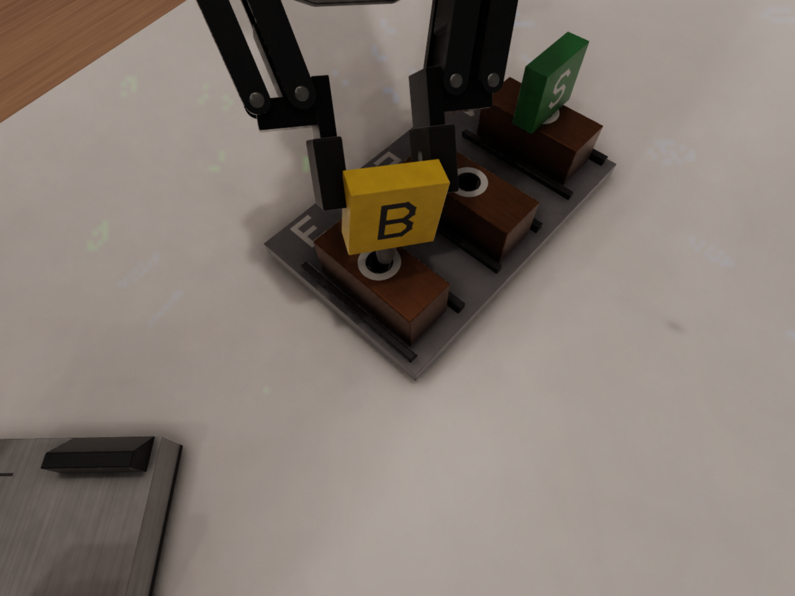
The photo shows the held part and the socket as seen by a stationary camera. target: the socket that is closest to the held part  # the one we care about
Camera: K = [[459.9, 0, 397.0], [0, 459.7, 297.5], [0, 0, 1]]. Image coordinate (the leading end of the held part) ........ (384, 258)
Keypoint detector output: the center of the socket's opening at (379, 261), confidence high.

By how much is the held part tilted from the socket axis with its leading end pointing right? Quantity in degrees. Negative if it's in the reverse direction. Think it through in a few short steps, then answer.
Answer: Leading end at (384, 258)
30 mm back along its center line: (394, 190)
If it were straight, that would be at (378, 194)
The difference has a component of 16.7 px right
At about 3.84 px/mm, that's 16.7 / 3.84 = 4.3 mm
Its tail end leans asin(4.3 / 30) = 8° that way, so its leading end points left
Answer: -8
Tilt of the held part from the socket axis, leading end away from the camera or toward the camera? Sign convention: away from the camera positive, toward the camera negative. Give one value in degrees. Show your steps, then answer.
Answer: Leading end at (384, 258)
30 mm back along its center line: (394, 190)
If it were straight, that would be at (378, 194)
The difference has a component of 3.4 px away from the camera
At about 2.93 px/mm, that's 3.4 / 2.93 = 1.2 mm
Its tail end leans asin(1.2 / 30) = 2° that way, so its leading end points toward the camera
Answer: -2
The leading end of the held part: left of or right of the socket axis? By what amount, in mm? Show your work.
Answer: Leading end at (384, 258), socket at (379, 261)
Gap along the axis ≈ 2.0 mm
Pushed straight in, it lands at (385, 262)
Its miss has a component of 5.6 px right
Scale that way ≈ 3.12 px/mm
Offset = 5.6 / 3.12 = 1.8 mm
Answer: 1.8 mm right
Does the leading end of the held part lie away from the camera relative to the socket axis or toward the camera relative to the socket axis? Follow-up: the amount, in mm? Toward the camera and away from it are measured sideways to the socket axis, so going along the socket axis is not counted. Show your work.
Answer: Leading end at (384, 258), socket at (379, 261)
Gap along the axis ≈ 2.0 mm
Pushed straight in, it lands at (385, 262)
Its miss has a component of 1.4 px toward the camera
Scale that way ≈ 2.61 px/mm
Offset = 1.4 / 2.61 = 0.5 mm
Answer: 0.5 mm toward
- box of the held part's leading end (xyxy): [376, 252, 392, 265]
